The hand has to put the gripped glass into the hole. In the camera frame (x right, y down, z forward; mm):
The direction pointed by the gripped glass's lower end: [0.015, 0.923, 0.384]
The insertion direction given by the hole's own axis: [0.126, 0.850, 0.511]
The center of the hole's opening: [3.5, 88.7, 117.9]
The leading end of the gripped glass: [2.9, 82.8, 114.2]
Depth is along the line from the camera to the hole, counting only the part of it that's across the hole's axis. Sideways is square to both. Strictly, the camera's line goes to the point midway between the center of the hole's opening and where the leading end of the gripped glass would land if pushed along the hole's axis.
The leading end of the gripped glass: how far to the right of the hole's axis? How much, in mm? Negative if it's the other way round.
+0.2
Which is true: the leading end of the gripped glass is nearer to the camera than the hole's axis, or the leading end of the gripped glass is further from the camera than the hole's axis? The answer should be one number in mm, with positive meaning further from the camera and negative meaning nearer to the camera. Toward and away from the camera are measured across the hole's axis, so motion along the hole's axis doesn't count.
-0.2
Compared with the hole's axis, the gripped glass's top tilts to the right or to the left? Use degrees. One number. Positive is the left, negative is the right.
-8.1
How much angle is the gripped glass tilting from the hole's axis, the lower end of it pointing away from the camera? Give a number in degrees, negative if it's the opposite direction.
-6.7
